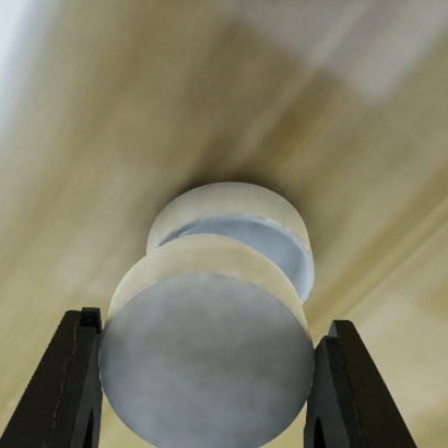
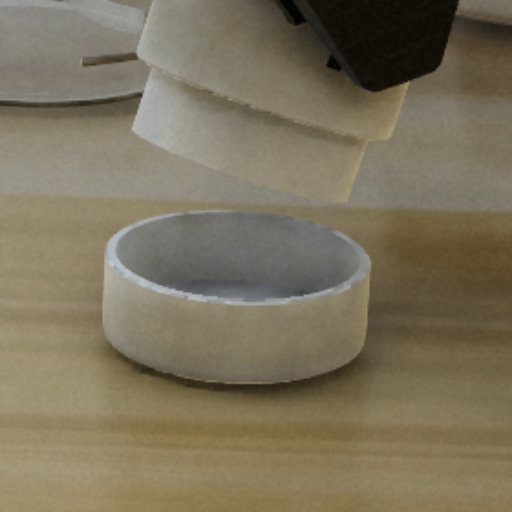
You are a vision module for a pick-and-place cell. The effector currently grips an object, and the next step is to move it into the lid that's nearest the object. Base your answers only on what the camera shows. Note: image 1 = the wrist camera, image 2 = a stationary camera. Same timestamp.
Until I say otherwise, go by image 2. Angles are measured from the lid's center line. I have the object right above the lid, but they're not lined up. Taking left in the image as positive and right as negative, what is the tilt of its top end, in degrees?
-16°
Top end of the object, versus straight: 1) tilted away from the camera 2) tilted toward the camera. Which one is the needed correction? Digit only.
2
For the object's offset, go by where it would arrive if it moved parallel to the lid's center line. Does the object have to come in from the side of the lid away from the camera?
Yes
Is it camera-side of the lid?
No.
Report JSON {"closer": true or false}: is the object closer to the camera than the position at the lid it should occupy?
{"closer": false}
